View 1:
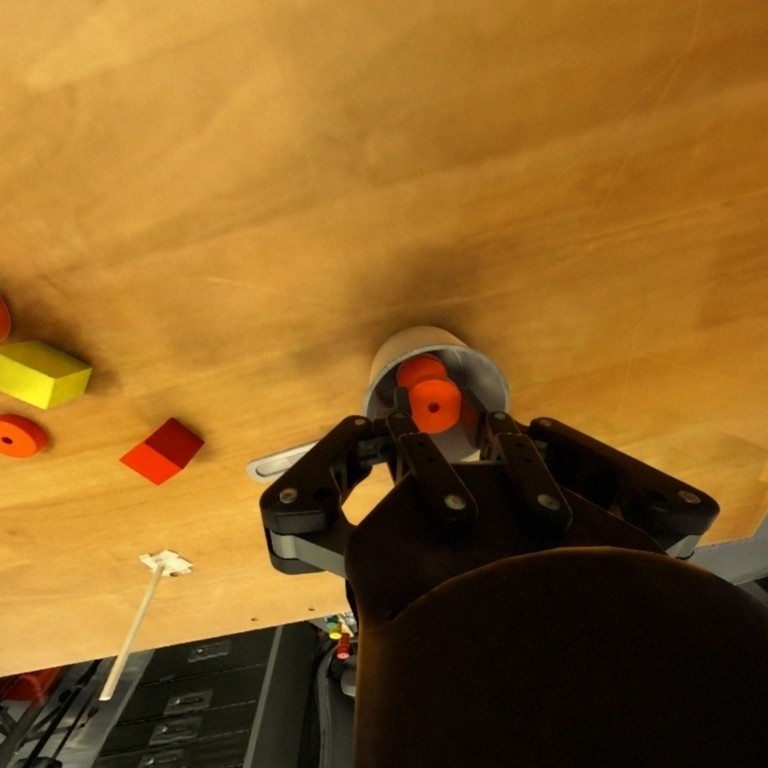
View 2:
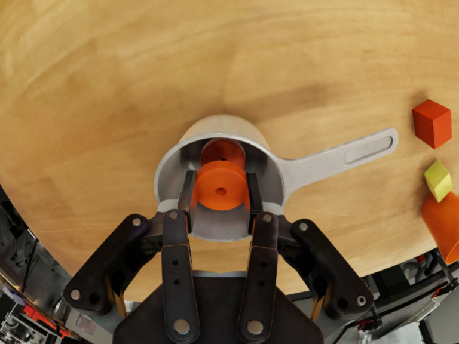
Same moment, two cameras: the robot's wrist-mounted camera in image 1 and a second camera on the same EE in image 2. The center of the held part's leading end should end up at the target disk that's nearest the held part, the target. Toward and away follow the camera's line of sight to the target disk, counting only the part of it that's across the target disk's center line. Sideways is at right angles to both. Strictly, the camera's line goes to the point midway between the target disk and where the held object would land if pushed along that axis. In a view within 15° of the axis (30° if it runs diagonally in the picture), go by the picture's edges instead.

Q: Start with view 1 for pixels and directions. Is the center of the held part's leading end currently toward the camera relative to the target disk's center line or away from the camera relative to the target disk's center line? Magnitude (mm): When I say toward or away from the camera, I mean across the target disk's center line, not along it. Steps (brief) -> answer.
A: View 1: leading end at [430, 400], target disk at [422, 380]
View 2: leading end at [221, 182], target disk at [222, 162]
Let g be the gap along the axis, d the offset away from view 1's camera, and s the offset to the right in view 1
s ≈ -0.1 mm
In view 1 it looks 13.6 mm out along the axis: 0.48 g + 0.88 d = 13.6
In view 2 it looks 13.9 mm out along the axis: 0.48 g - 0.78 d + 0.4 s = 13.9
Solving: g = 28.7 mm, d = -0.2 mm
Answer: Toward, 0.2 mm
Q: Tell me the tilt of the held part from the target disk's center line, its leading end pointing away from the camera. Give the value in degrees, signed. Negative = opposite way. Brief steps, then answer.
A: If it were straight, the held part would be seen about 33° from end-on
It's seen about 28° from end-on
Its tail end leans 33 - 28 = 5° toward the camera, so its leading end points away from the camera
Answer: 5
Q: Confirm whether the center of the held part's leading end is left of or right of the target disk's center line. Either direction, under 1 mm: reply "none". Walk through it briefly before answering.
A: Leading end at [430, 400], target disk at [422, 380]
Gap along the axis ≈ 28.7 mm
Pushed straight on, it lands at [422, 380]
Its miss has a component of 0.1 px left
Scale that way ≈ 1.37 px/mm
Offset = 0.1 / 1.37 = 0.1 mm
Answer: none
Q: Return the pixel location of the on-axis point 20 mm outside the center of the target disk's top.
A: [428, 394]
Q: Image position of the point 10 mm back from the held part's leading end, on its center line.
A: [433, 407]
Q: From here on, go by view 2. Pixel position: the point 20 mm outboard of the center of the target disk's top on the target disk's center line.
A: [221, 175]
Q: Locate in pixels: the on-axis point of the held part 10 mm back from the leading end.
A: [221, 191]
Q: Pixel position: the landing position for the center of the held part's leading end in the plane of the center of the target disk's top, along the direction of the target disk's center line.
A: [223, 162]
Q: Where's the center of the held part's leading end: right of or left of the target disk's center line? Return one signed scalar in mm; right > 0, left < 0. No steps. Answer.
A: 0.2
